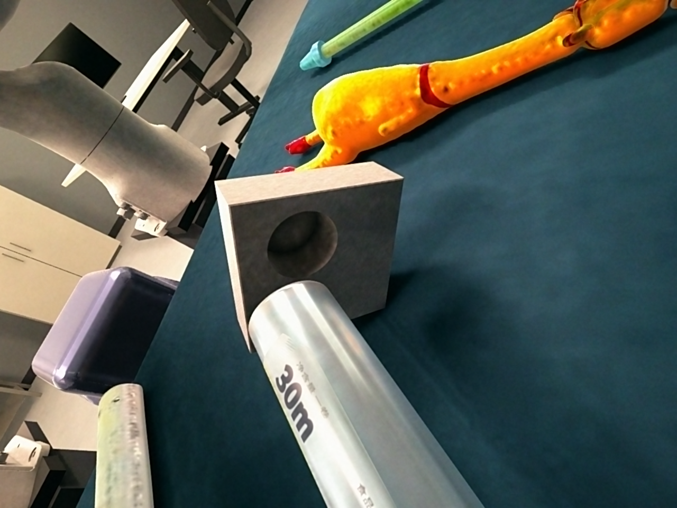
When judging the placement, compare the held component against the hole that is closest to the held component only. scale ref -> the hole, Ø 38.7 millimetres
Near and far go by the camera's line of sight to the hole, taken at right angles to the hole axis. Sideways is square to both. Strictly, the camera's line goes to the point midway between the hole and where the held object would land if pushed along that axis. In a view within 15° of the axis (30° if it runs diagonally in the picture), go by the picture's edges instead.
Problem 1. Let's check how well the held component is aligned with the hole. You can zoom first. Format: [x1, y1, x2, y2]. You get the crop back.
[110, 108, 510, 508]
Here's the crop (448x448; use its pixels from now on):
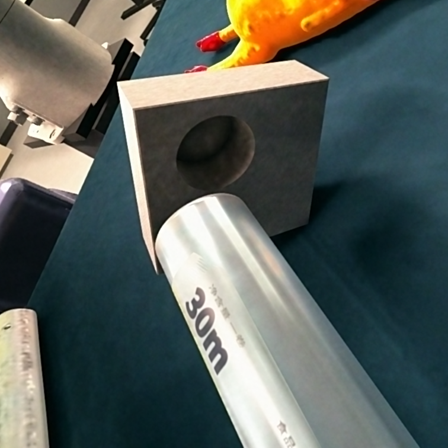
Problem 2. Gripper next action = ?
Swing the held component's rear end 12 degrees toward the camera, pivoting on its leading end. Shift the held component 22.6 mm right. Then slide it straight in.
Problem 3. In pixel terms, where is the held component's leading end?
(200, 226)
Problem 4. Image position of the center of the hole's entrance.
(217, 154)
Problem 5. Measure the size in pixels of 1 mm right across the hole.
2.2
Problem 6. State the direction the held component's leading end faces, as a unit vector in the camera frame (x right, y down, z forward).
[-0.51, -0.63, 0.59]
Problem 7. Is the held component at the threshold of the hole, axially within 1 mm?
No
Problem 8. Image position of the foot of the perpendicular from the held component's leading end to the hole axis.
(248, 192)
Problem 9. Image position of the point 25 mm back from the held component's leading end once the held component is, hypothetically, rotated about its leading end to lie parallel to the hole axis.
(226, 272)
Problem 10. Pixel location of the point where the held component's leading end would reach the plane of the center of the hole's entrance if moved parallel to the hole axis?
(175, 183)
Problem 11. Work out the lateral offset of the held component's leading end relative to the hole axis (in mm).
22.6 mm
